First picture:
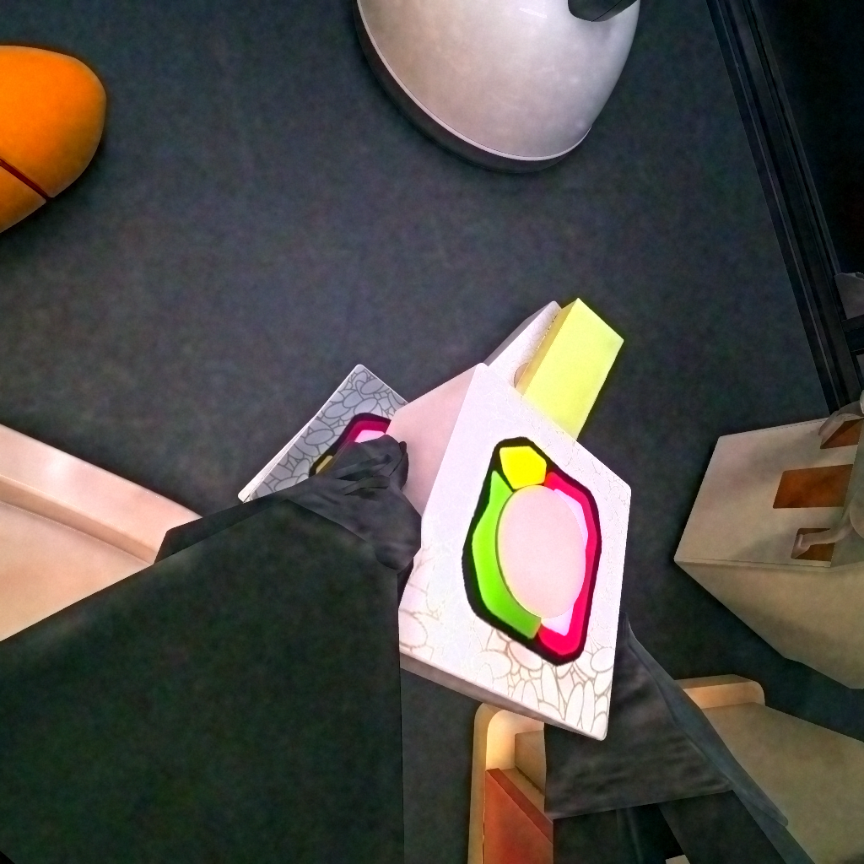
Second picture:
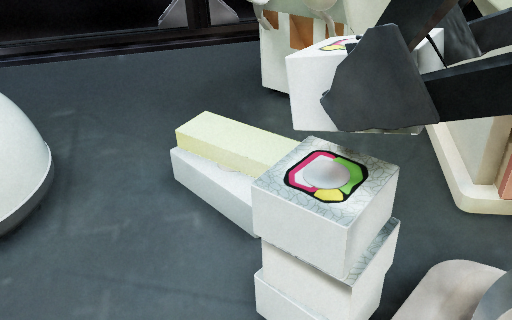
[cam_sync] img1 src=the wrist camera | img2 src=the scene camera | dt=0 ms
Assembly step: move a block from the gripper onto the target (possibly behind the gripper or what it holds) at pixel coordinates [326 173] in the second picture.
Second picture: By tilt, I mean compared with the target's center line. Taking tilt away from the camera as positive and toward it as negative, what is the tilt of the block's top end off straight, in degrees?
+12°
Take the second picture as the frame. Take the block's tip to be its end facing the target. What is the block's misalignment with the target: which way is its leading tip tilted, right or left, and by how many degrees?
Right, 9 degrees
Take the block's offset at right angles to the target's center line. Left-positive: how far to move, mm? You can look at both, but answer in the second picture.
12 mm
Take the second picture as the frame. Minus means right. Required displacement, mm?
12 mm
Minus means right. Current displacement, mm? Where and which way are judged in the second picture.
-12 mm
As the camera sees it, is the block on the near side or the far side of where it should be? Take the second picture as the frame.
the far side
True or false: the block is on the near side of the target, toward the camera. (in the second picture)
False
